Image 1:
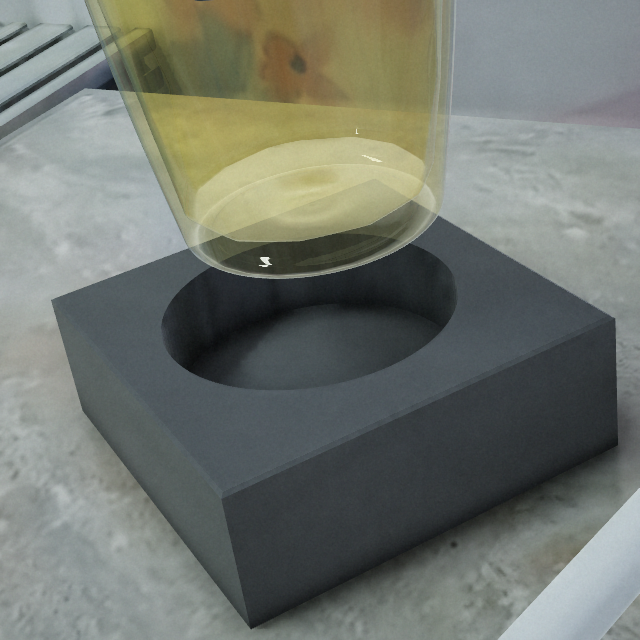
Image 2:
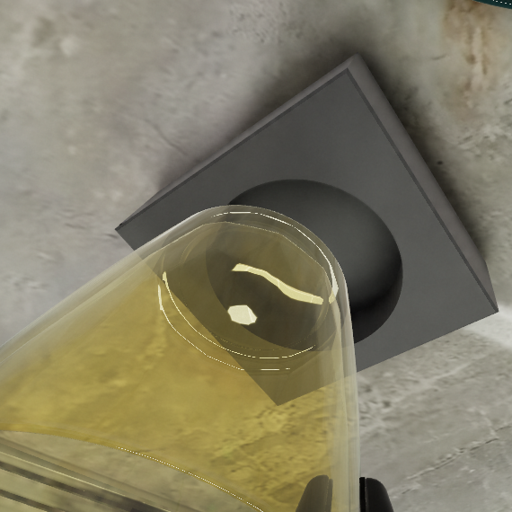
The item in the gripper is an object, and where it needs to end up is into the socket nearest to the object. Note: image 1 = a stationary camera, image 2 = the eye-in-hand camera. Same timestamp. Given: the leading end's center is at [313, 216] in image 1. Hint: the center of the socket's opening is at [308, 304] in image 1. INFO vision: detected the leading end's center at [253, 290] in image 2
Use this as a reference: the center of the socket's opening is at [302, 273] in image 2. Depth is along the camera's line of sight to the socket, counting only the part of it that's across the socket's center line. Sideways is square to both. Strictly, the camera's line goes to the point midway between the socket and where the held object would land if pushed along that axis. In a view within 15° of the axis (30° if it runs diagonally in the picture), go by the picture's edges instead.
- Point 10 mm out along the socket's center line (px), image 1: [302, 267]
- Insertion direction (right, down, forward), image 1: [0.14, 0.85, 0.51]
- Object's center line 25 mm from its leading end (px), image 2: [229, 341]
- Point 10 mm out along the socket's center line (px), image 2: [297, 289]
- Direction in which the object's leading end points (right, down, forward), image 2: [0.11, -0.49, 0.86]
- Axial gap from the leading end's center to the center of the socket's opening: 16 mm
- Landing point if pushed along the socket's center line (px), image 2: [265, 265]
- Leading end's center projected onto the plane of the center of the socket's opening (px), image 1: [323, 276]
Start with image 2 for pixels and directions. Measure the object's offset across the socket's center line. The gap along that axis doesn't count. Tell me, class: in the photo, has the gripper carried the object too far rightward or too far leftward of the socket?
It has carried it too far leftward.
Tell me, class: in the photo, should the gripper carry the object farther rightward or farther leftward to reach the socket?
It should carry it farther rightward.
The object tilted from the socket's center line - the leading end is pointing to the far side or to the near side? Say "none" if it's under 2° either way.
none
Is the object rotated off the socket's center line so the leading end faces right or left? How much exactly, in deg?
1° left
